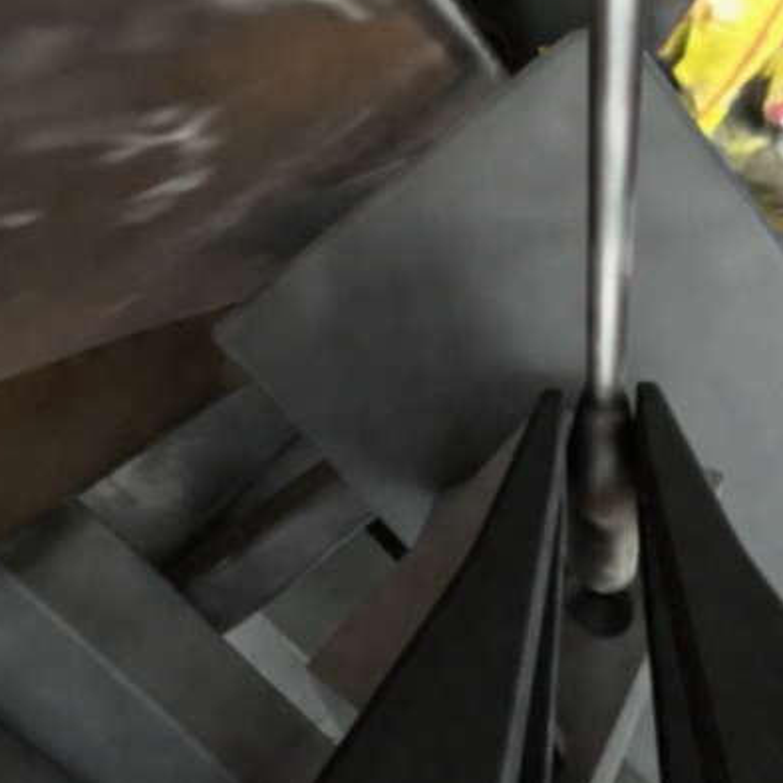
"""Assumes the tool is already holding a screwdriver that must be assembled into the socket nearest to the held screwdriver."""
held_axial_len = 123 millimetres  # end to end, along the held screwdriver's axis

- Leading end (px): (599, 560)
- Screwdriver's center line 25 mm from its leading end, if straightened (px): (602, 478)
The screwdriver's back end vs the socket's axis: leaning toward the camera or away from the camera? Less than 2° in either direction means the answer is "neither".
Toward
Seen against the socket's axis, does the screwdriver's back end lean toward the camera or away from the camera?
Toward
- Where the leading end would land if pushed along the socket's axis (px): (599, 579)
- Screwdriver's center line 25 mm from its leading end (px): (602, 485)
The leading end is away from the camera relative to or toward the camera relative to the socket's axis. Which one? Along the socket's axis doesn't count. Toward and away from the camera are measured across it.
Away
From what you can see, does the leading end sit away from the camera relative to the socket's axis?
Yes
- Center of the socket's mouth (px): (597, 602)
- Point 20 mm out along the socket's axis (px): (599, 542)
